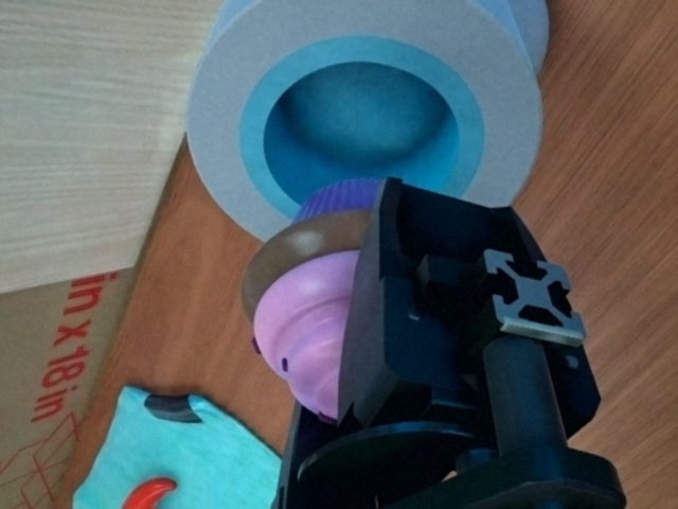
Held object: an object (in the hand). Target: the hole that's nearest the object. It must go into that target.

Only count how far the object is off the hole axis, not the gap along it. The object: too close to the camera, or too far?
Too far
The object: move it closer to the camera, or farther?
Closer
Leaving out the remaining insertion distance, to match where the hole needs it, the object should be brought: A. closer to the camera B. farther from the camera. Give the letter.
A
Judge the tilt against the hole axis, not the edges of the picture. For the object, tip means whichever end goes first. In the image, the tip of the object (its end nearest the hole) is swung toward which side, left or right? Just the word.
left
